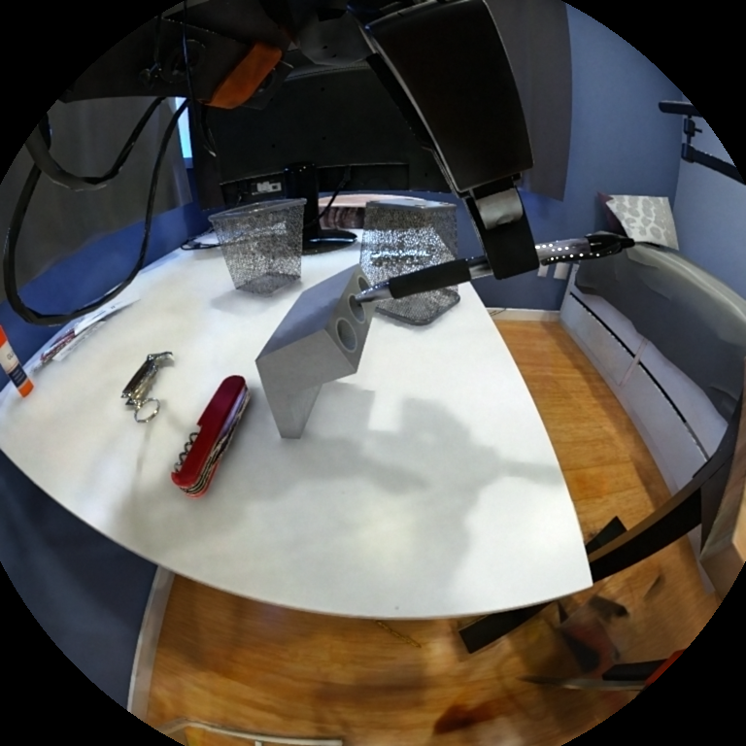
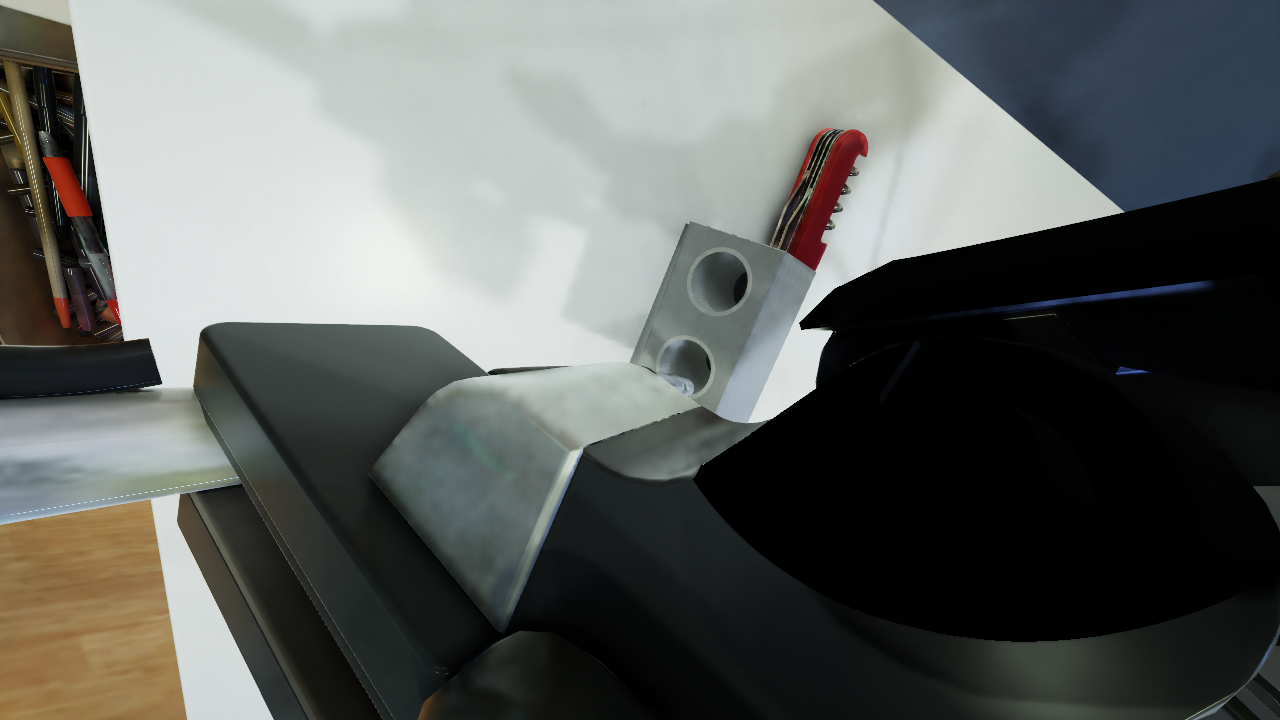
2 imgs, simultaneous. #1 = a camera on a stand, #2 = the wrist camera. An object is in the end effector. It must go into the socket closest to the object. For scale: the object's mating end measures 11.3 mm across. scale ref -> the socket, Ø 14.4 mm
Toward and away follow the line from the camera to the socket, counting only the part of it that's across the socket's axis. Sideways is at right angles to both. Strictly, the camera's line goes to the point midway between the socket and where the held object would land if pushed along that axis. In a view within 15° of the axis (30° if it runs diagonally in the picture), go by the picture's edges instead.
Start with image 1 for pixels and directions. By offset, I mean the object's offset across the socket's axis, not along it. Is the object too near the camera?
No
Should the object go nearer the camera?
Yes
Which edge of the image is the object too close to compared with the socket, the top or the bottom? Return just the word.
top
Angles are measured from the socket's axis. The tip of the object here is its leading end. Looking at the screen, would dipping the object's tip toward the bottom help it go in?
Yes
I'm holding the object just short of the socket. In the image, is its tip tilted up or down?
Up
